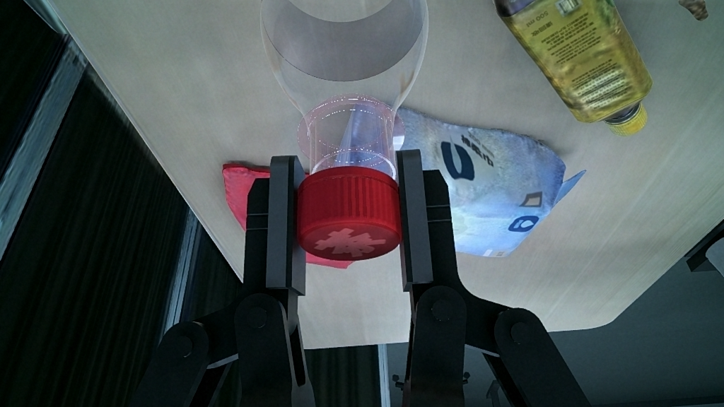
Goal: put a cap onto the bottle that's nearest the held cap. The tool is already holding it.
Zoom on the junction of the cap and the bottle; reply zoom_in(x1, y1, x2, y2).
zoom_in(250, 120, 430, 300)
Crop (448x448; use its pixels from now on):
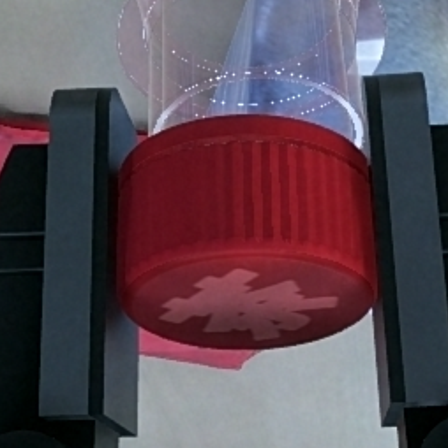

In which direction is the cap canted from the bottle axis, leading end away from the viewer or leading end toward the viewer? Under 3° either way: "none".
toward

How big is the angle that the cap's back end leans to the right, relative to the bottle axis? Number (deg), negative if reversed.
-1

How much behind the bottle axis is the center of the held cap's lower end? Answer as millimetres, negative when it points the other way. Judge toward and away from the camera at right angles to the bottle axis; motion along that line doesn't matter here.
4

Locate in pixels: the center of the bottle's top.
[257, 141]

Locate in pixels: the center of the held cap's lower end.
[245, 180]

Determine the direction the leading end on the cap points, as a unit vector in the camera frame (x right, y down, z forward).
[-0.03, -0.88, 0.47]

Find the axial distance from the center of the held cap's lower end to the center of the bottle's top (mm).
2 mm

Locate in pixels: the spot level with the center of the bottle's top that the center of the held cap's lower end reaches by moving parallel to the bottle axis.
[244, 164]

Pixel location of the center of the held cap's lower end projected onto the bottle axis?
[258, 158]
